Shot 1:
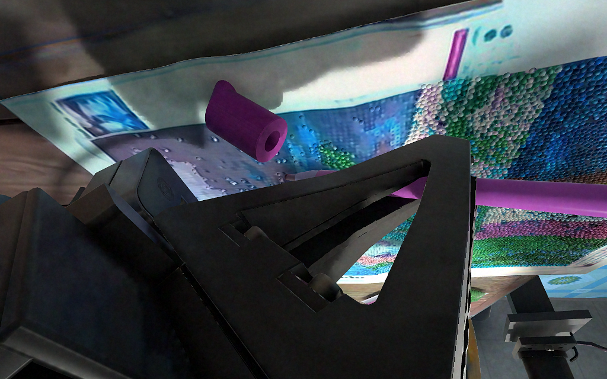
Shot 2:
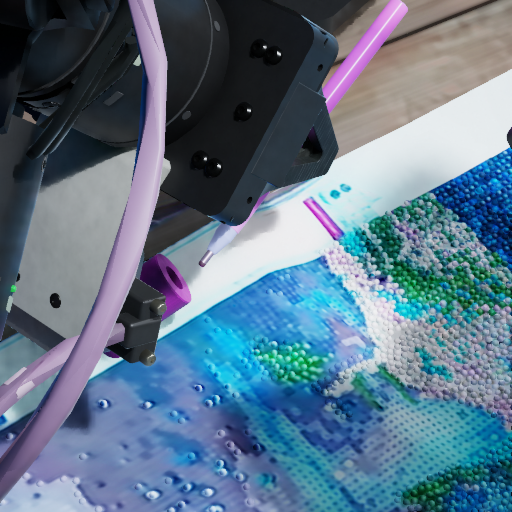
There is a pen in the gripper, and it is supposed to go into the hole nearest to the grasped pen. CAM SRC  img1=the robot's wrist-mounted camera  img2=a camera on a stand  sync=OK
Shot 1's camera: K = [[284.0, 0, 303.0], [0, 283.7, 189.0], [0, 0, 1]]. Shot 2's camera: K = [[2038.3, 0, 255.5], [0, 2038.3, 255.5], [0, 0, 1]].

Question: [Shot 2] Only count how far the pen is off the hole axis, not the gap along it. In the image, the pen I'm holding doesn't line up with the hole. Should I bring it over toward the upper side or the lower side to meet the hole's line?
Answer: upper
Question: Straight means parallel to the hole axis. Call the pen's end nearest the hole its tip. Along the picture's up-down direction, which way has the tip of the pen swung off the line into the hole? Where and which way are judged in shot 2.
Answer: Downward
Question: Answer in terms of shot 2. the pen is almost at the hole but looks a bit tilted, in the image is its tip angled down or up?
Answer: its tip is angled down.
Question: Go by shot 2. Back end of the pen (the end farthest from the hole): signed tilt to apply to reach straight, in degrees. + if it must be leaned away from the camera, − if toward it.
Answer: -24°
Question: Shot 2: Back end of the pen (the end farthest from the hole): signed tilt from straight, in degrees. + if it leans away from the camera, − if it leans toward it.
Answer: 24°
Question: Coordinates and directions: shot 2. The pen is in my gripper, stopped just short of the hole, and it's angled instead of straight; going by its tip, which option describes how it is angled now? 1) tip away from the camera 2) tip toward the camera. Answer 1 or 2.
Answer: 2
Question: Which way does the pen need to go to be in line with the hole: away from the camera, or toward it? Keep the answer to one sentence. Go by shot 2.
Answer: It needs to go away from the camera.
